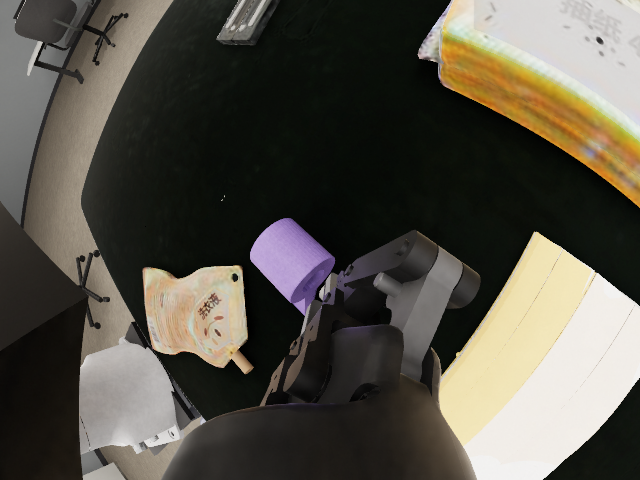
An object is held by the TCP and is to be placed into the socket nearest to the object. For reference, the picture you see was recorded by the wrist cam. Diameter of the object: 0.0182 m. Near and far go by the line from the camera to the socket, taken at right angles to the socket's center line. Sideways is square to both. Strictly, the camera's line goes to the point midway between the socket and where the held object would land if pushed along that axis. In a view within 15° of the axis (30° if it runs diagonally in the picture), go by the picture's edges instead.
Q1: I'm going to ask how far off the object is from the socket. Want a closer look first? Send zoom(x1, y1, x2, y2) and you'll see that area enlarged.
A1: zoom(260, 210, 360, 310)
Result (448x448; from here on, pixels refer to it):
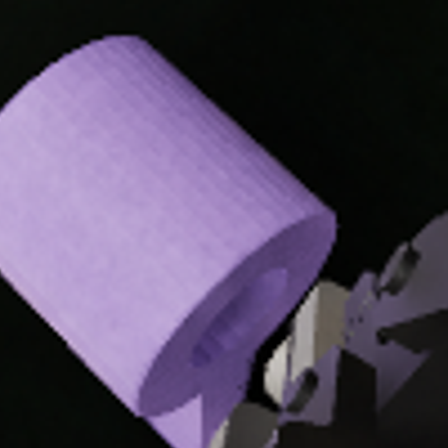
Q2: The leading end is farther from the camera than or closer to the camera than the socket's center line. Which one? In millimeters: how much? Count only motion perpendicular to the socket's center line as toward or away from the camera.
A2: Can't tell exactly from this view: probably between 9.0 mm closer and 2.0 mm farther. A closer look or another angle would help.
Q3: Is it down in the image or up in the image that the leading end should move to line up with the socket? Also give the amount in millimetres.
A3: down, 2.9 mm
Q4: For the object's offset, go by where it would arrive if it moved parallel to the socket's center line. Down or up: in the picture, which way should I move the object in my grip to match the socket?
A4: down
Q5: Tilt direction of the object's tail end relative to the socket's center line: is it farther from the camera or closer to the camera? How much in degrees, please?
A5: closer, 13.5°
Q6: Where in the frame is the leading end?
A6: (304, 352)
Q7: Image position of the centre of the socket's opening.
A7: (239, 318)
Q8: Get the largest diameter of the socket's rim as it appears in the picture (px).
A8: 134 px
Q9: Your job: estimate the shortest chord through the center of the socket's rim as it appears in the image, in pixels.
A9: 36 px
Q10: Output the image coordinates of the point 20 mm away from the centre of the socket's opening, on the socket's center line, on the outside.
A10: (335, 411)
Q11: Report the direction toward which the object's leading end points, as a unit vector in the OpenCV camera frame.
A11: [-0.62, -0.56, 0.55]
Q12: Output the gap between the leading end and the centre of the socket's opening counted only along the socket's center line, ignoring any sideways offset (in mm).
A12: 11.8 mm
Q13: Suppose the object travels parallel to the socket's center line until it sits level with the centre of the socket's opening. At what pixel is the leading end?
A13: (245, 296)
